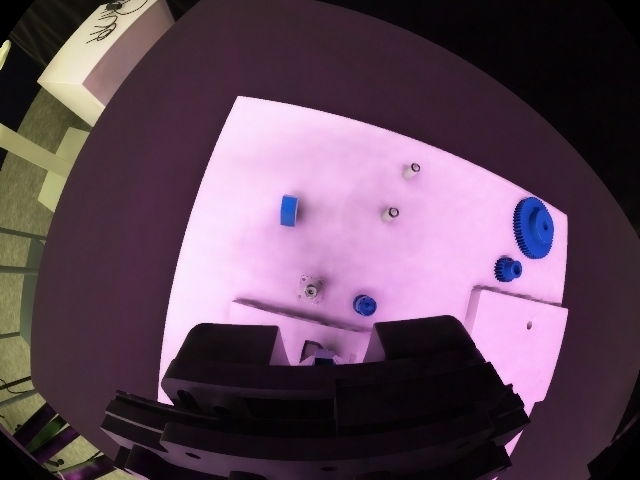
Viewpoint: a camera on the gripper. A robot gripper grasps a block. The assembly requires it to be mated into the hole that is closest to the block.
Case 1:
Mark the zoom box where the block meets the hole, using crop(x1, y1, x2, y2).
crop(270, 310, 370, 410)
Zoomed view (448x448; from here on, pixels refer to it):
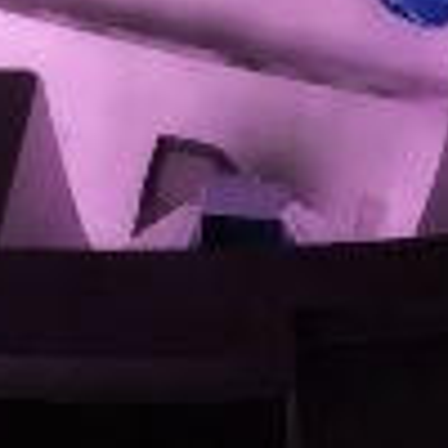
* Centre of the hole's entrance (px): (186, 211)
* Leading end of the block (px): (237, 224)
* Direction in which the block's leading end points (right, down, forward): [-0.01, 0.12, 0.99]
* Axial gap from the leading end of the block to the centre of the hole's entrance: 1.5 mm
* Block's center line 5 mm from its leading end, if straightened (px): (240, 235)
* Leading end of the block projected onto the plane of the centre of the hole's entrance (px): (236, 221)
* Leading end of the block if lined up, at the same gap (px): (186, 214)
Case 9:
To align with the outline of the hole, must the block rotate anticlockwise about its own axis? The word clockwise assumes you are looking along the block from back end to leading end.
No
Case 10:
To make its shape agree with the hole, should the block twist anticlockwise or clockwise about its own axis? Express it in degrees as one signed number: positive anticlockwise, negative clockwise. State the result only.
-9
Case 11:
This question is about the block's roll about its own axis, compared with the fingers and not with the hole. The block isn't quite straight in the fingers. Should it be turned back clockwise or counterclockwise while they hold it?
It should be turned back counterclockwise, 6 degrees.
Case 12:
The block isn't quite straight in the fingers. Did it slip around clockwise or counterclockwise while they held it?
It slipped around clockwise, 6 degrees.
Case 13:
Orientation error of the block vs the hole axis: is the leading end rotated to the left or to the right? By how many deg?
4° right
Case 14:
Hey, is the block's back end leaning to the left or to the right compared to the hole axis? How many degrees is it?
4° left
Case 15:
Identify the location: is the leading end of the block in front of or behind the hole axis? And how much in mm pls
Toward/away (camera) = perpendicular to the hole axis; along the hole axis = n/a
3.2 mm behind
